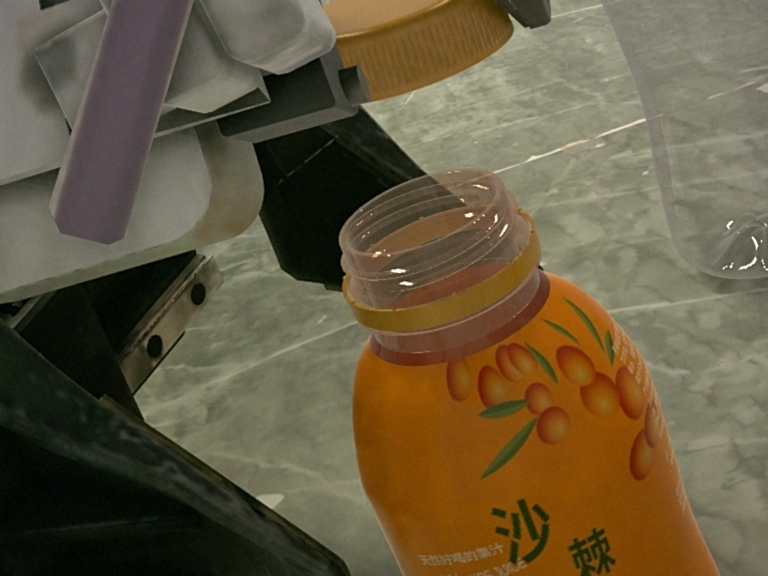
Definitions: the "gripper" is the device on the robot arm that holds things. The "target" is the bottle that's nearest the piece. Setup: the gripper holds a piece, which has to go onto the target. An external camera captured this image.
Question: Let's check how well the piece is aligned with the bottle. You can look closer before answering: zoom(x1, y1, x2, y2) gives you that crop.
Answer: zoom(250, 0, 680, 430)
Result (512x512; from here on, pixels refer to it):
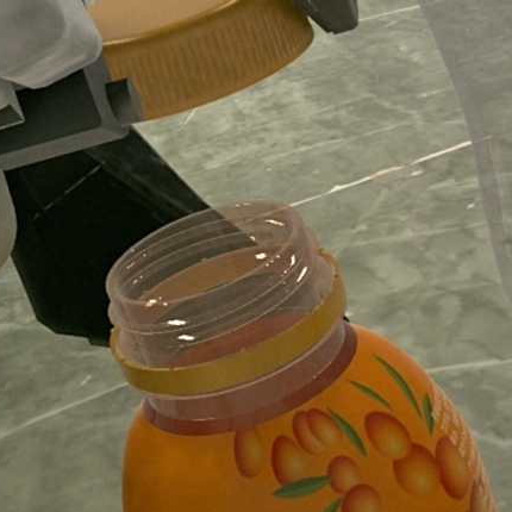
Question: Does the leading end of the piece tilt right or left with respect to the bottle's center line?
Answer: left
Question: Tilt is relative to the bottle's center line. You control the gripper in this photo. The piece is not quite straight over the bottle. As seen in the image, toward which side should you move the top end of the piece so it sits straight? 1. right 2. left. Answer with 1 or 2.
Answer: 2
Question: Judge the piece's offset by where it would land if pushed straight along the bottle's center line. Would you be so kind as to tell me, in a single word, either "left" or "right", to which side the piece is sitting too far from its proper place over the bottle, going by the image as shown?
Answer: right
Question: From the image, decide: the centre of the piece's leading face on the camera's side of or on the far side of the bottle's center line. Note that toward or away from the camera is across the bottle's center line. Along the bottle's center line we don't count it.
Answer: camera's side
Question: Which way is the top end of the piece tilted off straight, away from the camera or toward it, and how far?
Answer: Away from the camera, 4 degrees
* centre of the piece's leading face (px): (192, 74)
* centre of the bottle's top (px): (202, 251)
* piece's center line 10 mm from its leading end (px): (172, 15)
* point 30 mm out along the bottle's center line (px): (140, 89)
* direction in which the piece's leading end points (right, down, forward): [0.32, 0.88, 0.35]
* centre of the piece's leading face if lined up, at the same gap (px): (140, 90)
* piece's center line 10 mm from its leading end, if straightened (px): (171, 17)
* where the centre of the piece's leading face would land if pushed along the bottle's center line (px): (253, 235)
